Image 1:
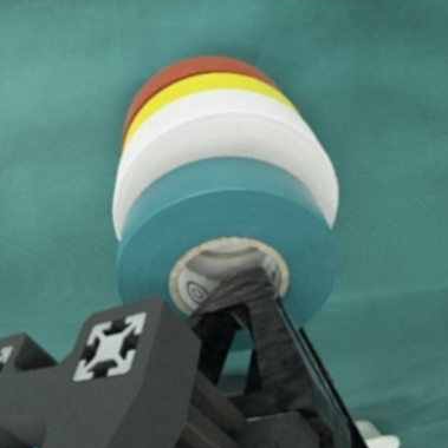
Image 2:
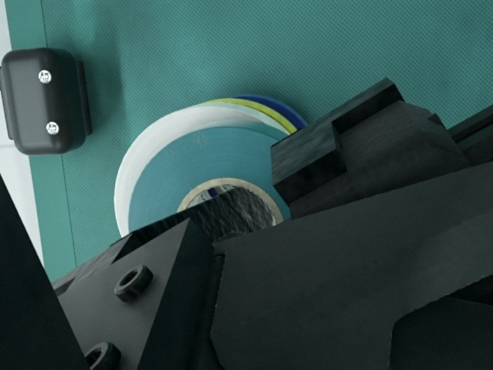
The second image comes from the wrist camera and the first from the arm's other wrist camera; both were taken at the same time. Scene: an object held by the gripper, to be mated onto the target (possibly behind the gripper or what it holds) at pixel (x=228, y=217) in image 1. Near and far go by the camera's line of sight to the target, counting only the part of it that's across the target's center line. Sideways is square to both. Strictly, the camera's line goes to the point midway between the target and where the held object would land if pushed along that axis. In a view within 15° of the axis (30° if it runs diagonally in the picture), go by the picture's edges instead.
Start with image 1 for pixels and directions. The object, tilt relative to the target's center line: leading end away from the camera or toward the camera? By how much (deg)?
Away, 1 degree
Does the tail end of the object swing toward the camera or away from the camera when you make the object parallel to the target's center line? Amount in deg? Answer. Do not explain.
Away, 1 degree
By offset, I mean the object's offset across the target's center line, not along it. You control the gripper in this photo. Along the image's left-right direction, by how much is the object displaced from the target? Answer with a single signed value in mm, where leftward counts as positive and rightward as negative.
+3.3 mm
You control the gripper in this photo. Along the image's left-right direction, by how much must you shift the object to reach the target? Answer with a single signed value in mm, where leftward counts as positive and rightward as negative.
-3.3 mm
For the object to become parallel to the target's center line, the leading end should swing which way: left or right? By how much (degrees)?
Left, 1 degree
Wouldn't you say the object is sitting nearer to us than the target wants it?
No
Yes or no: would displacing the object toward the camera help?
Yes
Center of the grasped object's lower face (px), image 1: (224, 246)
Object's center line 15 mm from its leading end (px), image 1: (228, 276)
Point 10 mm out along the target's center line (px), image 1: (232, 235)
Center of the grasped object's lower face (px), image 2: (237, 214)
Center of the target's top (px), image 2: (212, 208)
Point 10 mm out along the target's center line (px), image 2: (206, 216)
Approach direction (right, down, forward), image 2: [0.12, -0.22, 0.97]
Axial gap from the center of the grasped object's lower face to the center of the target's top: 3.3 mm
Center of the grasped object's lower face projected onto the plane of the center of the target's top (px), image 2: (238, 212)
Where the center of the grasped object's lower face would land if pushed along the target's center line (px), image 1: (223, 240)
